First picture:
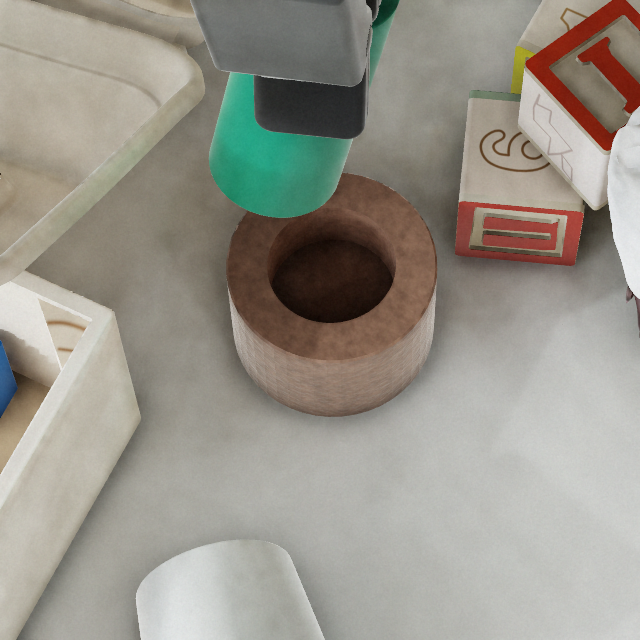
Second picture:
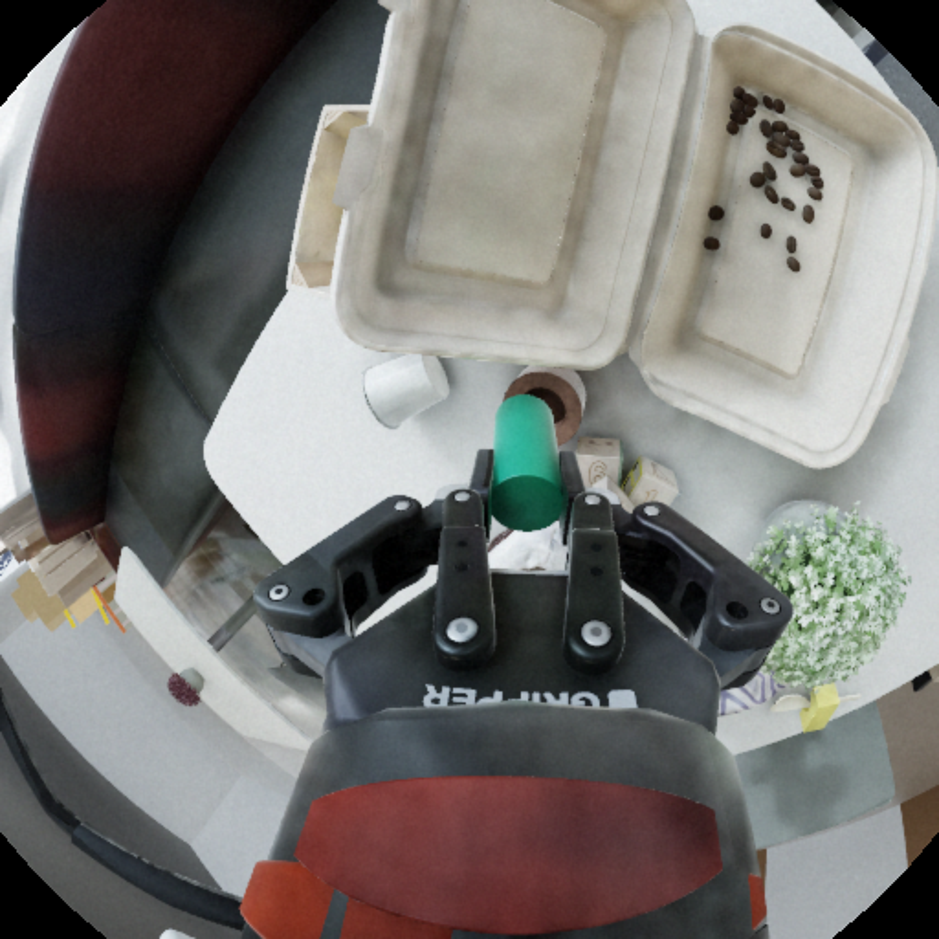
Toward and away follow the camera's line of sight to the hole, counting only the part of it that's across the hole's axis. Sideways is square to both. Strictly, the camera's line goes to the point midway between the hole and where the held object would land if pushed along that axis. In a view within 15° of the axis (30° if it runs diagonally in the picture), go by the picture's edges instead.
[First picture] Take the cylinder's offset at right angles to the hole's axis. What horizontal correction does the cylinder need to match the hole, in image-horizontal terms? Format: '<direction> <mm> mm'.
right 11.6 mm
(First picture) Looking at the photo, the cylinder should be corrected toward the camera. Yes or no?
Yes
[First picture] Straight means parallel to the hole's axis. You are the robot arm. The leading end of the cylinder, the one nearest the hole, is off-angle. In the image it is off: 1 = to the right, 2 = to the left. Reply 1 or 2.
2
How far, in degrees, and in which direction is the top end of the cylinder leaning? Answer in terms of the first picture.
12° to the right
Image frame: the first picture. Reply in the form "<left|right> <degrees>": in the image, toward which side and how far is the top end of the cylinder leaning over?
right 12
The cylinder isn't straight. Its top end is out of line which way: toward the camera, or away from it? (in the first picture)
away
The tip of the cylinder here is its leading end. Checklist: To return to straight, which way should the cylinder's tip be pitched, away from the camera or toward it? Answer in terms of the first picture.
The tip should be pitched 10° away from the camera.
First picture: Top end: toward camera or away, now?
away
